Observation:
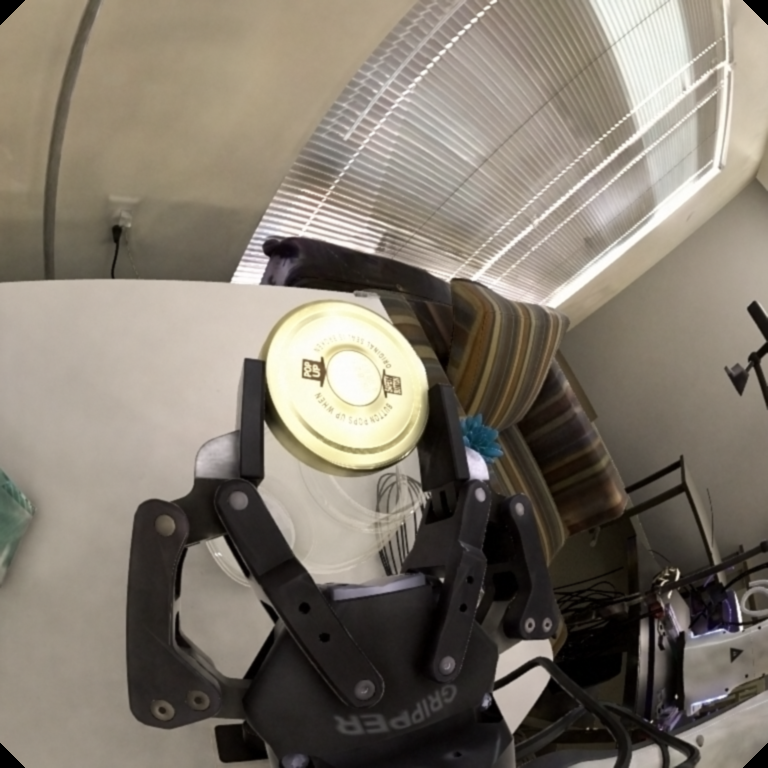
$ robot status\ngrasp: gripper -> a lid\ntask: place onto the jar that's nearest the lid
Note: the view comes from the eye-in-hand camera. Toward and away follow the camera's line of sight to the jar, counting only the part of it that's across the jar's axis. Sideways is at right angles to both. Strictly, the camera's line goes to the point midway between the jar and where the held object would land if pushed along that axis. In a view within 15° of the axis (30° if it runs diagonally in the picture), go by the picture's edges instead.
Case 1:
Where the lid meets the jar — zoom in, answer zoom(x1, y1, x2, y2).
zoom(100, 160, 500, 560)
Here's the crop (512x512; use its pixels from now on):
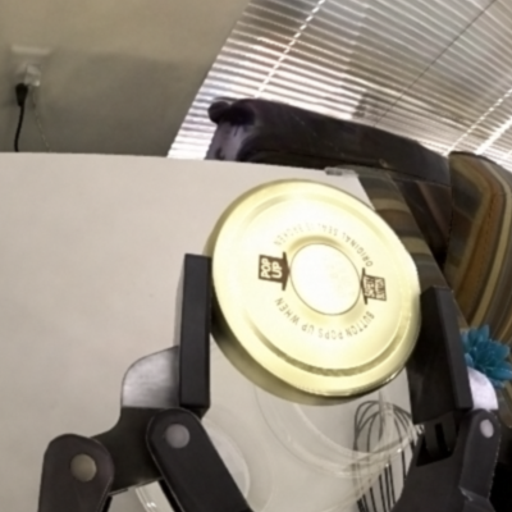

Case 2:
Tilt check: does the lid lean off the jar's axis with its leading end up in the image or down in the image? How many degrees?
up, 3°

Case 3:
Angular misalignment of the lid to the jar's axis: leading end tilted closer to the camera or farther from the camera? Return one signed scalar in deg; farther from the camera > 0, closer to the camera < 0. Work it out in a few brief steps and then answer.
Leading end at (311, 291)
10 mm back along its center line: (327, 277)
If it were straight, that would be at (330, 273)
The difference has a component of 5.0 px closer to the camera
At about 2.44 px/mm, that's 5.0 / 2.44 = 2.0 mm
Its back end leans asin(2.0 / 10) = 12° that way, so its leading end points farther from the camera
Answer: +12

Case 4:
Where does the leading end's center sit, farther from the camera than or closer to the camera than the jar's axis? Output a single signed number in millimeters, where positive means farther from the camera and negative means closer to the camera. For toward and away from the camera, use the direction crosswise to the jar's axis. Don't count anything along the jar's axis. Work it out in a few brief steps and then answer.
Leading end at (311, 291), jar at (358, 372)
Gap along the axis ≈ 13.5 mm
Pushed straight on, it lands at (289, 313)
Its miss has a component of 16.0 px closer to the camera
Scale that way ≈ 2.34 px/mm
Offset = 16.0 / 2.34 = 6.8 mm
Answer: -6.8
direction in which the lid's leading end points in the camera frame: [-0.50, 0.39, 0.77]
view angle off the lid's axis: 34°
